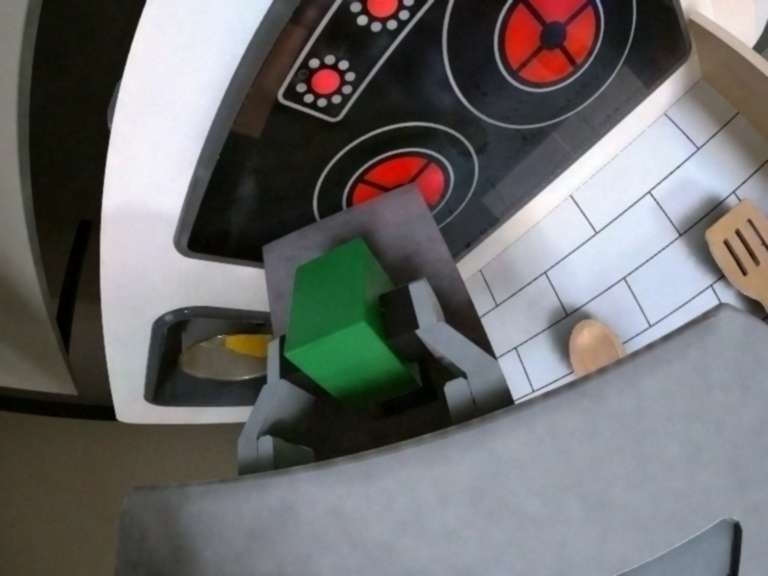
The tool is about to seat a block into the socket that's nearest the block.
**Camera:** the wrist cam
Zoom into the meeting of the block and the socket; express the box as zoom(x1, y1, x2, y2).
zoom(260, 210, 510, 460)
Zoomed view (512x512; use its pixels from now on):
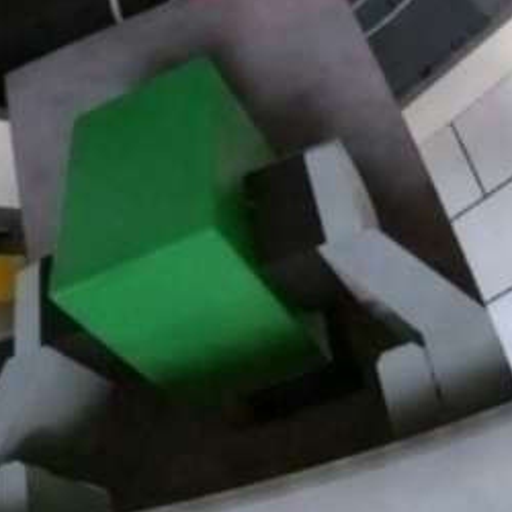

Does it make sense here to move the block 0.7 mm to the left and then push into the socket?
No. Swing the block's rear end 13° to the right and 18° toward the bottom of the picture, pivoting on its leading end. Turn it 4° anticlockwise, as seen from its rear end. Then make that move, and guide it straight in.

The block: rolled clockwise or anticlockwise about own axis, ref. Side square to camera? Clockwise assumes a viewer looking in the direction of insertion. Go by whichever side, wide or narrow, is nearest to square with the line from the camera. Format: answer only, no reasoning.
Clockwise
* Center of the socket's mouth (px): (269, 319)
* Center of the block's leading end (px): (249, 297)
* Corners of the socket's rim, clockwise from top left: (183, 255), (303, 209), (365, 388), (232, 433)
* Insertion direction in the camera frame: [0.26, 0.42, 0.87]
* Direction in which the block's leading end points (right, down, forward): [0.46, 0.64, 0.62]
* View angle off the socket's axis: 19°
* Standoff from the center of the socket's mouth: 17.3 mm
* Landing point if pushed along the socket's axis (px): (272, 319)
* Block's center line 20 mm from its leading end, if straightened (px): (215, 265)
